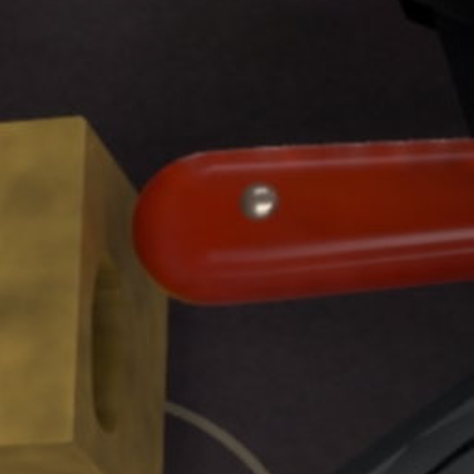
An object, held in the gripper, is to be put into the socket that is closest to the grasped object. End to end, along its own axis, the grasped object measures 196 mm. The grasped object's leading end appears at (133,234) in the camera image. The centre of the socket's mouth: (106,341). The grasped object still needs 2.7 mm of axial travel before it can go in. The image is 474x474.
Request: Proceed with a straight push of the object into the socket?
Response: No. Swing the object's rear end 2° closer to the camera, pivoting on its leading end. Shift the object 13.2 mm down in the image and 5.7 mm closer to the camera. Then slide it straight in.

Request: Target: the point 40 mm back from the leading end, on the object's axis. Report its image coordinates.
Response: (457,209)

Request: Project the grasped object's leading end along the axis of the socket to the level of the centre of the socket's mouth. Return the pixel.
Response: (112,235)

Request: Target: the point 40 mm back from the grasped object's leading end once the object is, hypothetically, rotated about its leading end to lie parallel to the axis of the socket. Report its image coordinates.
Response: (455,210)

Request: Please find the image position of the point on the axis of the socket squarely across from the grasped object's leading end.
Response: (128,340)
